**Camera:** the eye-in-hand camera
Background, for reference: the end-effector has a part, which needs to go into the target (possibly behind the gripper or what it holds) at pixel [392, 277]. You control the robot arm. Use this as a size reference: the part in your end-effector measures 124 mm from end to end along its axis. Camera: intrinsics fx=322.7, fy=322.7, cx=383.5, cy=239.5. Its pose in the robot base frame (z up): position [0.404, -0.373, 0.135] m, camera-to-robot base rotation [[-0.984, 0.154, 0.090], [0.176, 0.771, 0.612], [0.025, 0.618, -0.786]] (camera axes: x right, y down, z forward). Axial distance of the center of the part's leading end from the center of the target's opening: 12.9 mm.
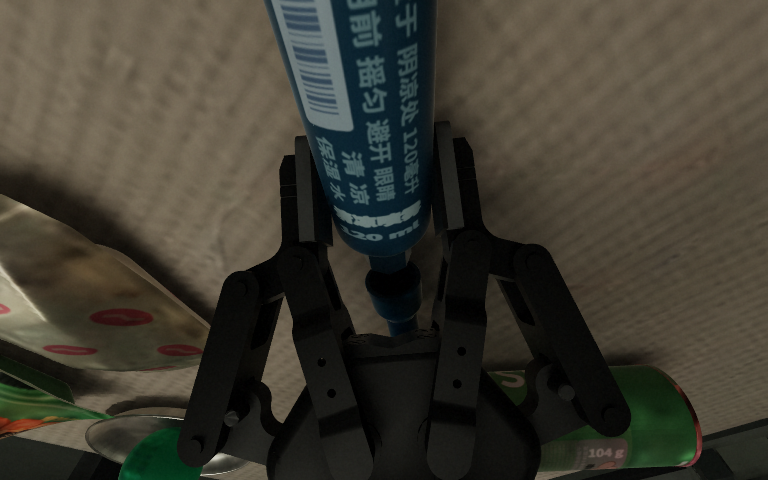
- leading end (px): x=387, y=254
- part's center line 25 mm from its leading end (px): x=383, y=219
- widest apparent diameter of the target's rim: 47 px
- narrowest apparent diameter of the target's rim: 34 px
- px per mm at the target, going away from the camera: 1.4
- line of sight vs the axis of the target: 46°
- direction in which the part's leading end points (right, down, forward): [0.09, 0.62, 0.78]
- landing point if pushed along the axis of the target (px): x=392, y=273
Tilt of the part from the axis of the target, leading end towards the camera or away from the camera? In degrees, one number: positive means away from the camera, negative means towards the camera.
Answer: 14
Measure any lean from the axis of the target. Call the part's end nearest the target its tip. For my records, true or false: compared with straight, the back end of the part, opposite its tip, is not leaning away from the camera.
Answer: True
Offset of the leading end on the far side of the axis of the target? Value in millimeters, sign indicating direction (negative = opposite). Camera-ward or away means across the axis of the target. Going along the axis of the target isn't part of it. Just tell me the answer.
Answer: 2
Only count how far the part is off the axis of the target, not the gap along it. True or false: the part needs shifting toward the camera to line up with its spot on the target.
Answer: True
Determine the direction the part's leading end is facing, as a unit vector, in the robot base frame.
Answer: [0.08, 0.97, -0.23]
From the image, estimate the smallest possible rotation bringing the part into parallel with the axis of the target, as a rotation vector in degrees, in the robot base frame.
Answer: [13, 0, 4]
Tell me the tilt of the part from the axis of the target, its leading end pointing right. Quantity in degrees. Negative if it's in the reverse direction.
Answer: -3
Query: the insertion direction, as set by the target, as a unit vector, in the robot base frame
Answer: [0.00, 1.00, 0.00]
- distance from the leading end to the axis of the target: 2 mm
